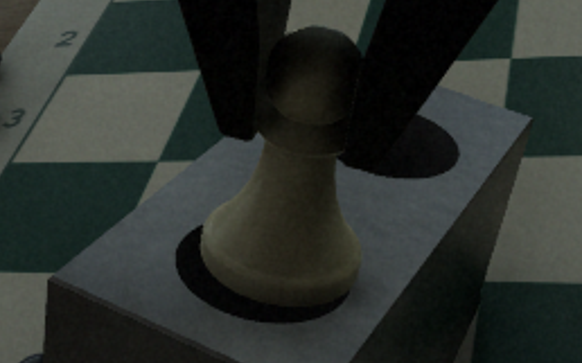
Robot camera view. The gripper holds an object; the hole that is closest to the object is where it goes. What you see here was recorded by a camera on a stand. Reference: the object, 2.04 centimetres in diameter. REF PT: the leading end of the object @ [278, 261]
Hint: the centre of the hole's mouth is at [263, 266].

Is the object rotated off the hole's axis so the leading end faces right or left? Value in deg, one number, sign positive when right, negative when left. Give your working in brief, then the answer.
Leading end at [278, 261]
30 mm back along its center line: [320, 50]
If it were straight, that would be at [318, 50]
The difference has a component of 1.3 px right
At about 8.77 px/mm, that's 1.3 / 8.77 = 0.1 mm
Its back end leans asin(0.1 / 30) = 0° that way
Final answer: 0
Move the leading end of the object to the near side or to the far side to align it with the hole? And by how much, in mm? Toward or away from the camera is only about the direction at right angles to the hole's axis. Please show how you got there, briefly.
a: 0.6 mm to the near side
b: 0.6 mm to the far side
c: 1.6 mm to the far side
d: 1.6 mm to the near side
Leading end at [278, 261], hole at [263, 266]
Gap along the axis ≈ 0.1 mm
Pushed straight in, it lands at [278, 262]
Its miss has a component of 7.3 px to the far side
Scale that way ≈ 4.54 px/mm
Offset = 7.3 / 4.54 = 1.6 mm
Final answer: d
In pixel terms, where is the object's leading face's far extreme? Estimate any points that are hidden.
[286, 218]
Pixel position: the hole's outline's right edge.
[351, 283]
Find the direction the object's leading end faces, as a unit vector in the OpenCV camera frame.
[-0.13, 0.83, 0.54]
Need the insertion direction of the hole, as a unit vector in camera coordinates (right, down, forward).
[-0.13, 0.83, 0.54]
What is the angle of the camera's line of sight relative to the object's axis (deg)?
55°
